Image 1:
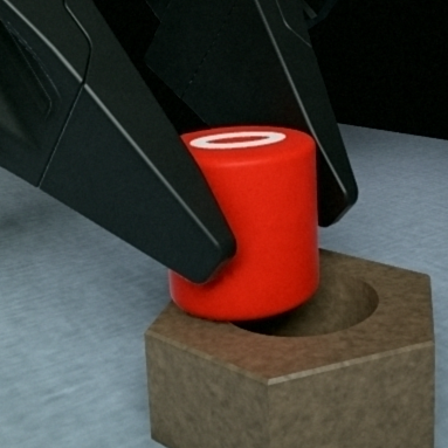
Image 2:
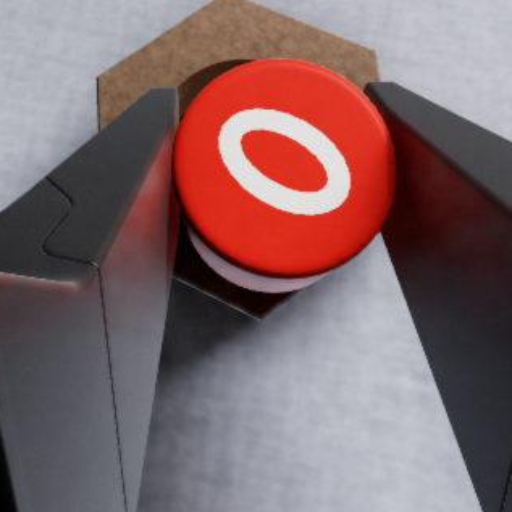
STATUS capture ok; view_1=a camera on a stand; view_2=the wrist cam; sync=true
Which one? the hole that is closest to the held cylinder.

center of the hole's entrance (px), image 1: (299, 299)
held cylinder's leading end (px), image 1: (246, 287)
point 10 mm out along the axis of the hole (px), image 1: (298, 248)
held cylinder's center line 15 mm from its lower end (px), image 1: (242, 213)
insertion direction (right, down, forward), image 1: [0.02, 0.99, 0.16]
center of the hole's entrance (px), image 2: (242, 141)
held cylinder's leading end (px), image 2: (269, 201)
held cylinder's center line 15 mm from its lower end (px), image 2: (275, 183)
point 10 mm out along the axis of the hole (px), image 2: (242, 126)
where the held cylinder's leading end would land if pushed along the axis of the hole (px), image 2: (269, 202)
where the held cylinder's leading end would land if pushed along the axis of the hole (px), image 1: (246, 292)
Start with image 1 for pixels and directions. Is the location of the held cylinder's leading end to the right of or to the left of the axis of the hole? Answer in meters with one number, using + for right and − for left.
-0.010
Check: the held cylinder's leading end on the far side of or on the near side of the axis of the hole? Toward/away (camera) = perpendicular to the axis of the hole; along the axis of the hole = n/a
far side
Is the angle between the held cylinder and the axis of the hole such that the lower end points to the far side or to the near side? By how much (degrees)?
2° to the far side
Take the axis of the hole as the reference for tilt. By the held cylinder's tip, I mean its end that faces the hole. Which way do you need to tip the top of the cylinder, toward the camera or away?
away
